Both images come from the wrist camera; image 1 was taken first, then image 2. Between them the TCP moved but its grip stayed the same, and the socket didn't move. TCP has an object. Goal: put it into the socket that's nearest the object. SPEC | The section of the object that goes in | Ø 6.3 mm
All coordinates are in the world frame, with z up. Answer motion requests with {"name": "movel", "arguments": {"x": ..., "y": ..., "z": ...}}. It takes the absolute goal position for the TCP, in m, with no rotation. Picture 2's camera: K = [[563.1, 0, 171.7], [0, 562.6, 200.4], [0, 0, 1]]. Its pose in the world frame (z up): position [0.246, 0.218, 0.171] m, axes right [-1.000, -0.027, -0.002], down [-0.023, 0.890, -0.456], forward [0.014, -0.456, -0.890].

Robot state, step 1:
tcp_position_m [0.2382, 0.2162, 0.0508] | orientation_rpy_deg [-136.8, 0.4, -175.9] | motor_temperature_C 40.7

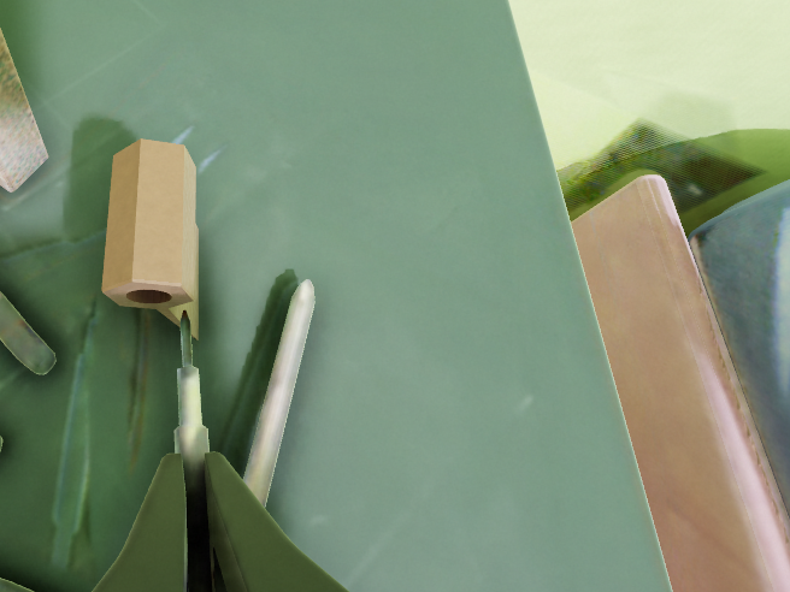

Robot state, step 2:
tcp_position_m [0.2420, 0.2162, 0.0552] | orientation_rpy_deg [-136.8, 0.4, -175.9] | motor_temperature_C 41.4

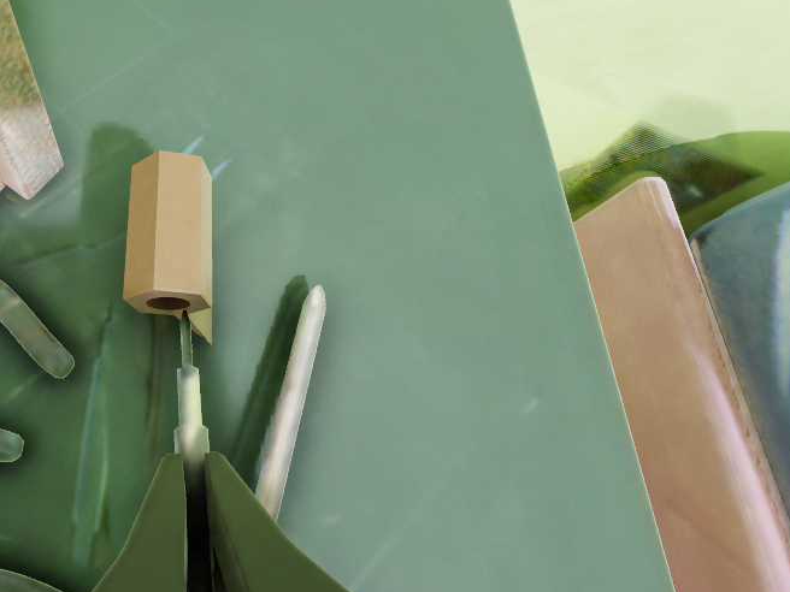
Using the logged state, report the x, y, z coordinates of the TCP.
[0.2420, 0.2162, 0.0552]

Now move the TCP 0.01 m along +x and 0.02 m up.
{"name": "movel", "arguments": {"x": 0.2520, "y": 0.2162, "z": 0.0752}}

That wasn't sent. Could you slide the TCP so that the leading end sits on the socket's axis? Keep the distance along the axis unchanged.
{"name": "movel", "arguments": {"x": 0.2454, "y": 0.2162, "z": 0.0584}}
